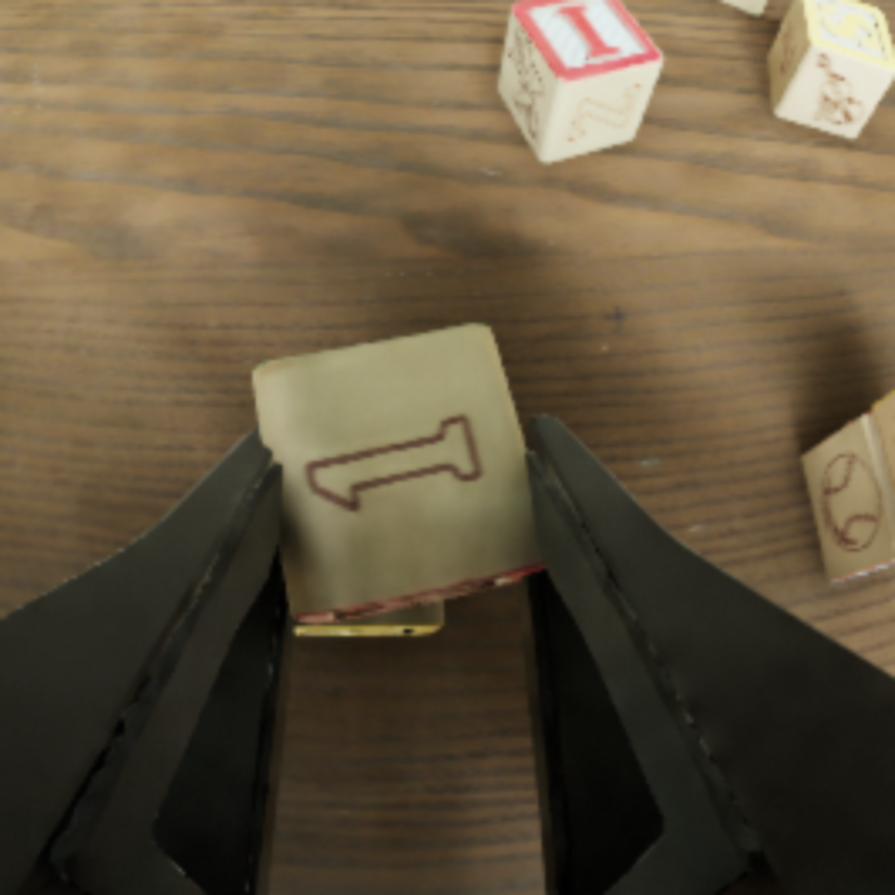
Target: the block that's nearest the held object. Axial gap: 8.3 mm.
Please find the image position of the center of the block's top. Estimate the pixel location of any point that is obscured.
(344, 534)

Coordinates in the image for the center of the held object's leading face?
(392, 508)

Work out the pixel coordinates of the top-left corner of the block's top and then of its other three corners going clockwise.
(255, 443), (432, 441), (442, 626), (250, 627)

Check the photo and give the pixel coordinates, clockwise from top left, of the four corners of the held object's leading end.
(280, 431), (463, 397), (511, 583), (315, 624)

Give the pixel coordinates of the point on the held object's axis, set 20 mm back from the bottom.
(396, 481)

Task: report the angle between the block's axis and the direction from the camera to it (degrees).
10

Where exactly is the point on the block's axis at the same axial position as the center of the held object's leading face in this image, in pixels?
(342, 524)

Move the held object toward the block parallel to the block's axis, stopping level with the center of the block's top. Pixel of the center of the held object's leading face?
(391, 519)

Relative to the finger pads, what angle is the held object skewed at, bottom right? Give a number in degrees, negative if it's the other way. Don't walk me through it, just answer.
-3

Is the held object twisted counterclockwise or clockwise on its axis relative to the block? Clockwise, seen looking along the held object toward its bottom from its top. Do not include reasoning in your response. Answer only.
Counterclockwise

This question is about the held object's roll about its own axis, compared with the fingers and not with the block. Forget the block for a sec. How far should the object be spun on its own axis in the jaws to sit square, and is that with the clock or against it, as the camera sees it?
12 degrees with the clock

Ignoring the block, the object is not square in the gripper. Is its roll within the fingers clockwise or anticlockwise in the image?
Anticlockwise

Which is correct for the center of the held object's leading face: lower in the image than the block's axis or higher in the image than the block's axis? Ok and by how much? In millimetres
2.5 mm higher

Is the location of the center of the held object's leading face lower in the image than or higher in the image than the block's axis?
Higher
